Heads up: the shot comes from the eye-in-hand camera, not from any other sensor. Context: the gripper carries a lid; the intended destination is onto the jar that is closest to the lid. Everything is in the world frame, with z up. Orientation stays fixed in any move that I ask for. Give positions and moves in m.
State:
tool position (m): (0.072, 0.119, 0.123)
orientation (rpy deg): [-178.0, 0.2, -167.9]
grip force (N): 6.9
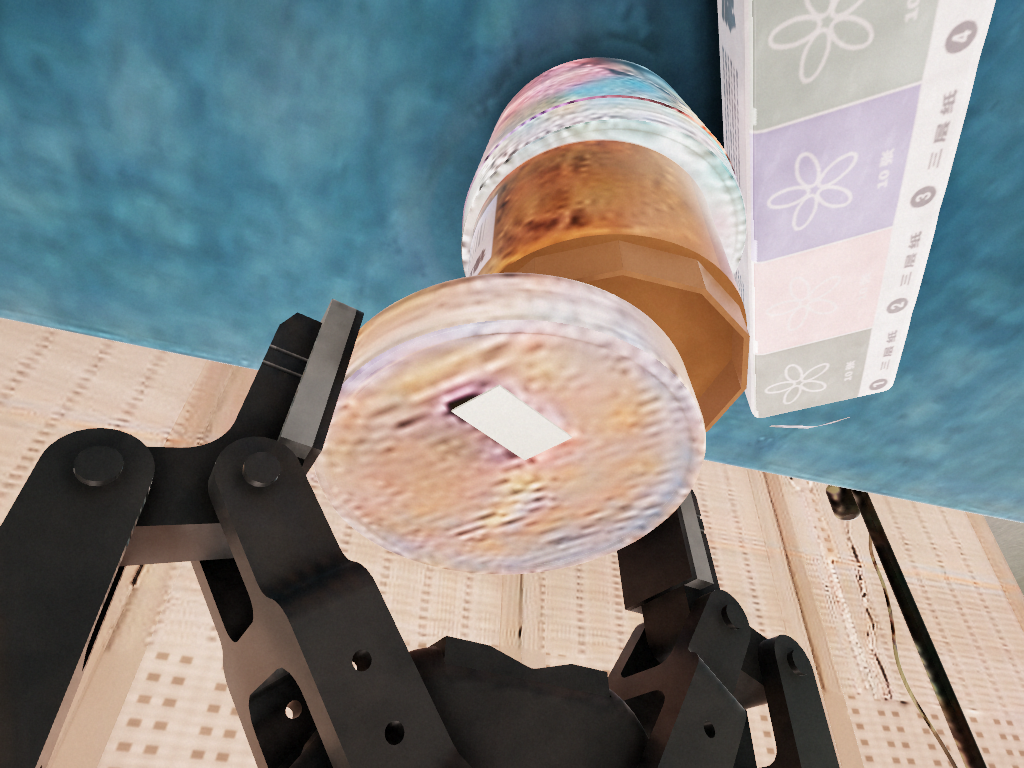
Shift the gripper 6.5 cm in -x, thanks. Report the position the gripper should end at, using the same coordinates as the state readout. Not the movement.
(0.007, 0.119, 0.123)
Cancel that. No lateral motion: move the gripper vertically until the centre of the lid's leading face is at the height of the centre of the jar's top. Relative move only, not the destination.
(0.000, 0.000, -0.021)
